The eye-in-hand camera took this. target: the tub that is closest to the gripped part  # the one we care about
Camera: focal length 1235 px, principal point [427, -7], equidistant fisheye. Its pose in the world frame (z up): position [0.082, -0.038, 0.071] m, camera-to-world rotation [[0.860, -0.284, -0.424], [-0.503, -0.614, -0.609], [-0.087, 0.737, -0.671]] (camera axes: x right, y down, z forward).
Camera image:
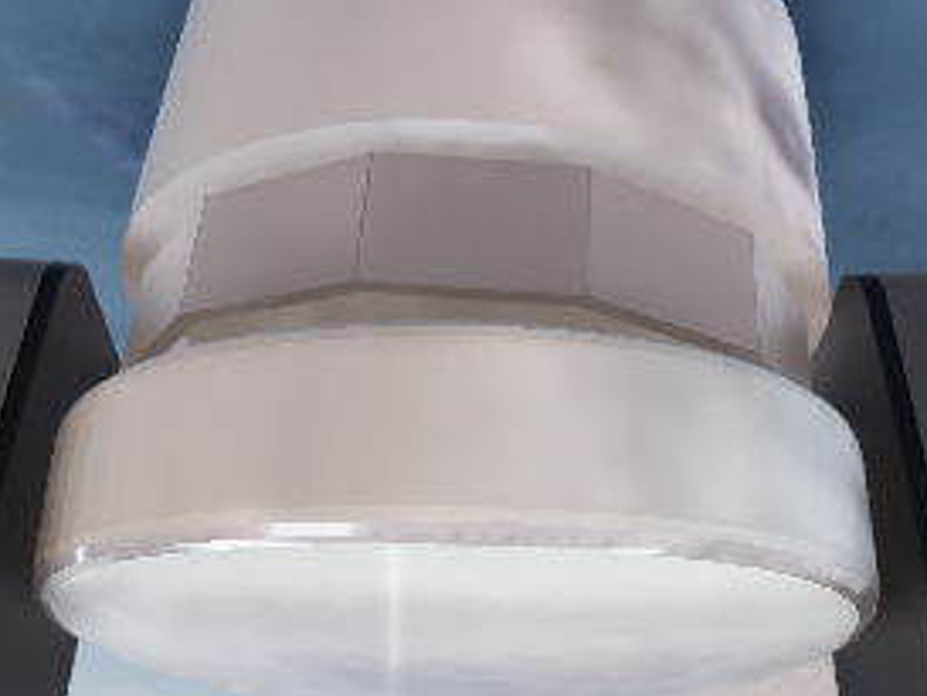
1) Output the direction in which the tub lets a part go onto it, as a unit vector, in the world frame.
[0.00, 0.00, -1.00]
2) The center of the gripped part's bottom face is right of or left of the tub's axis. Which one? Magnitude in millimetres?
left, 0.1 mm
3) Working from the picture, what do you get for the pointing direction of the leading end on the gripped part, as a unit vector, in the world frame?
[-0.05, 0.02, -1.00]
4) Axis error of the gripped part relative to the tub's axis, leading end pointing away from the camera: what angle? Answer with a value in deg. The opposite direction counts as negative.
0.2
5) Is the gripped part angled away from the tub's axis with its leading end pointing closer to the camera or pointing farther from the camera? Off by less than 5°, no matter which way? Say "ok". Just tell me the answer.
ok
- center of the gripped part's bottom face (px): [457, 492]
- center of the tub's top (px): [462, 446]
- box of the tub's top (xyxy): [118, 283, 809, 544]
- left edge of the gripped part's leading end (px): [70, 466]
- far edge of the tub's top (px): [454, 544]
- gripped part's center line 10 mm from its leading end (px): [454, 621]
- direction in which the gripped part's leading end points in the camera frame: [0.03, -0.74, 0.68]
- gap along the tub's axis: 4.1 mm
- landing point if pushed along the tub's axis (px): [461, 442]
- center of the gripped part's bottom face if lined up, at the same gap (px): [458, 495]
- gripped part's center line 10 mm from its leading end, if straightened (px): [446, 621]
